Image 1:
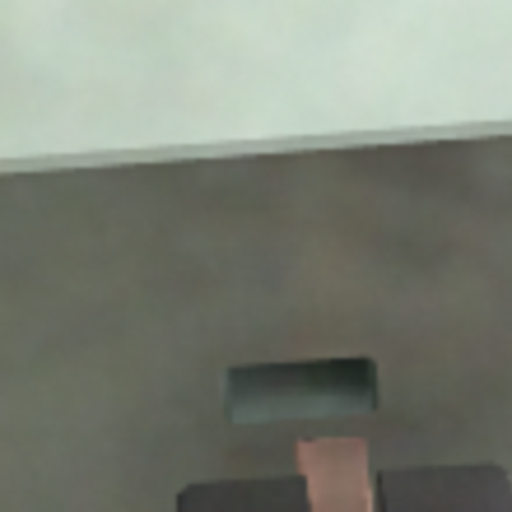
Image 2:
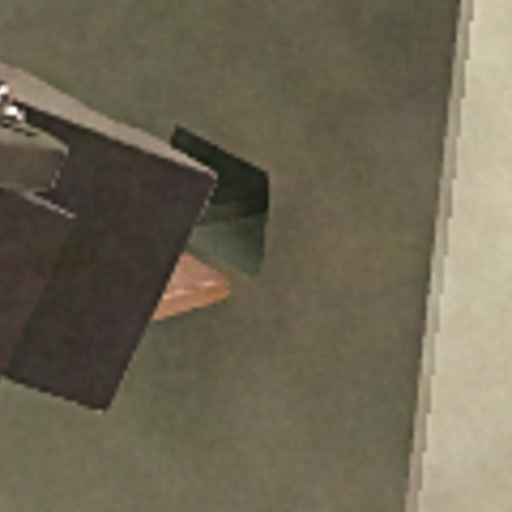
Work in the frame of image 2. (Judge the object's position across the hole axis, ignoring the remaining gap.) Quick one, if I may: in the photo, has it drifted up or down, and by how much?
Down, 4.1 mm
